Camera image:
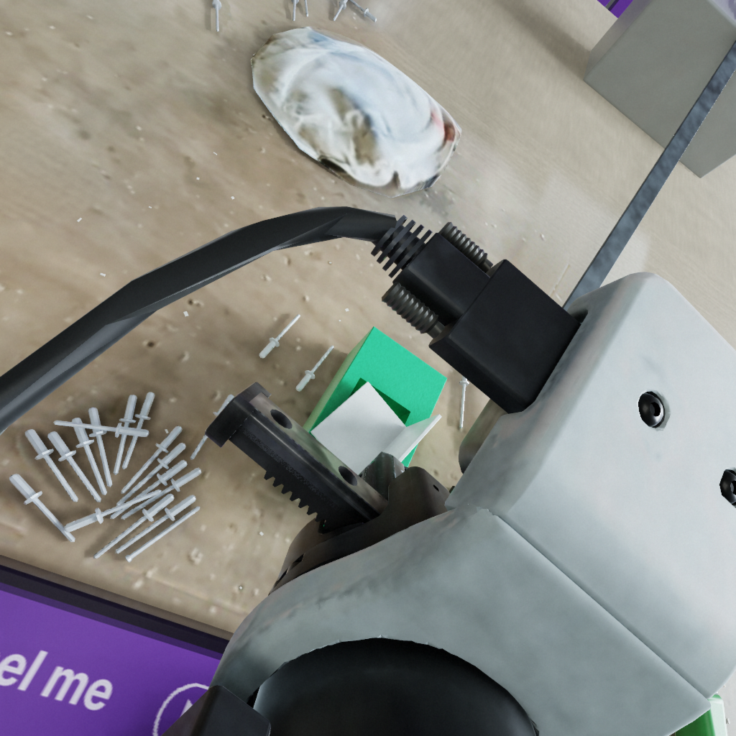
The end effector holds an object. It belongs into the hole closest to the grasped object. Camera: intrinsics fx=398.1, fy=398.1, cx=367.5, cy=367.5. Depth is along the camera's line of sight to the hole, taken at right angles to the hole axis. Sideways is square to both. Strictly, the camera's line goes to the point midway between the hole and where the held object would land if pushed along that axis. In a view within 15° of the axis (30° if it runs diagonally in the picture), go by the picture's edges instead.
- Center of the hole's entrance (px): (369, 426)
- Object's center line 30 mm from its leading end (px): (386, 418)
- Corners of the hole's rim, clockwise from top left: (360, 377), (410, 411), (378, 479), (321, 443)
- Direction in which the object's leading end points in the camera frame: [-0.40, 0.32, 0.86]
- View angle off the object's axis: 25 deg
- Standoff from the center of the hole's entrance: 4.2 mm
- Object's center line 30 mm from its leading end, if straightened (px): (385, 417)
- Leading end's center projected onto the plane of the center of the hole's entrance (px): (358, 432)
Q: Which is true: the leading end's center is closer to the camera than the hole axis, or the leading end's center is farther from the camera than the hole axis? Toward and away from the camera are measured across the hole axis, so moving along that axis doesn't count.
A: Closer
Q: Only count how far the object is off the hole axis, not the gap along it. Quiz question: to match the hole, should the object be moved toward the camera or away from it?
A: Away from it
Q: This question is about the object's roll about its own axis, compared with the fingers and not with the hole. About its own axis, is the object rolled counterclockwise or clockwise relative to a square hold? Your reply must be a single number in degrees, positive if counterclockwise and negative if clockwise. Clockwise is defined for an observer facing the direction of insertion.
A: -10
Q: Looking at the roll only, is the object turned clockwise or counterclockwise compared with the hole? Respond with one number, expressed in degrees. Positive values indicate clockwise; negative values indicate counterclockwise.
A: 17
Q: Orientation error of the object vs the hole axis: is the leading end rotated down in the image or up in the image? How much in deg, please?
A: Up, 1 deg
